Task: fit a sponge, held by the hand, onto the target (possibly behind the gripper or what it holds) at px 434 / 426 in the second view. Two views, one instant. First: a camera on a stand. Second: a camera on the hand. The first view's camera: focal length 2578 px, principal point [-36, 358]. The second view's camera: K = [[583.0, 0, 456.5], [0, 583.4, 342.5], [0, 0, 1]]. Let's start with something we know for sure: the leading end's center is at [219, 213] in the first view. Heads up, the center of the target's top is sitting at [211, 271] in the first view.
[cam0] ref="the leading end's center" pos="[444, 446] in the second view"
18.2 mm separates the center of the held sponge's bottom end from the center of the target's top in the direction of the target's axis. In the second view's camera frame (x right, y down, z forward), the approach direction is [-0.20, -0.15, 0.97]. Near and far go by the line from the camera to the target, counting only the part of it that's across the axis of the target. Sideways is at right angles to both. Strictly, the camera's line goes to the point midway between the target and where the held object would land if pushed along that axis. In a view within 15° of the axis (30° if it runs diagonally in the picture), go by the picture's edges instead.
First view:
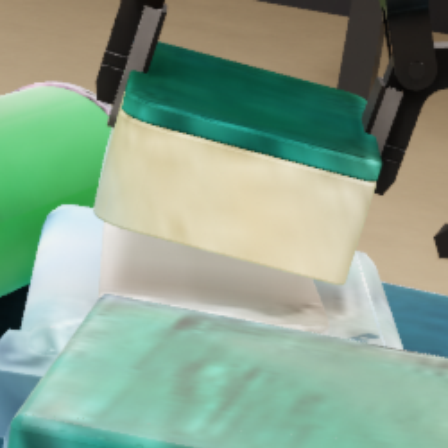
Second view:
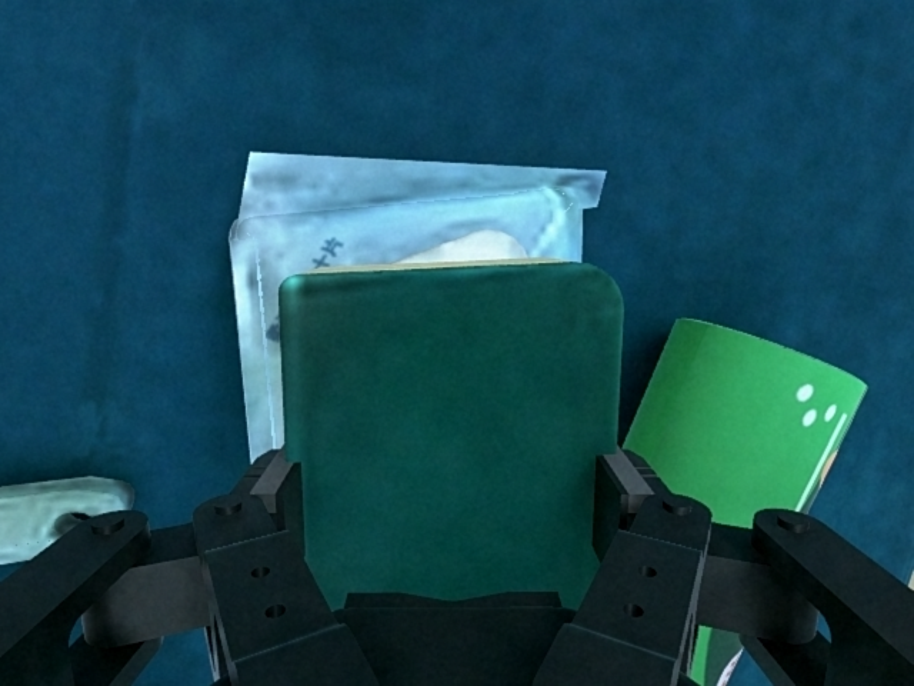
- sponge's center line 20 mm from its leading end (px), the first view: [238, 149]
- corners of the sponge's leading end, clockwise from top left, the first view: [106, 144], [333, 205], [348, 291], [90, 221]
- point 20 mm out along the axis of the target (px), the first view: [221, 207]
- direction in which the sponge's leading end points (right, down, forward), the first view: [-0.25, 0.92, 0.30]
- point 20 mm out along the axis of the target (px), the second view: [445, 447]
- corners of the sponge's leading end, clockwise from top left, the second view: [304, 258], [580, 258], [566, 609], [320, 620]
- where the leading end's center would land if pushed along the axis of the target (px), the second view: [434, 427]
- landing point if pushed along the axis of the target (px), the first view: [210, 271]
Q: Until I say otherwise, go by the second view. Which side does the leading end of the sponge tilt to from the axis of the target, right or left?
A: right
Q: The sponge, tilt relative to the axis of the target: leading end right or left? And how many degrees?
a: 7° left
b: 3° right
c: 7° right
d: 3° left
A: c
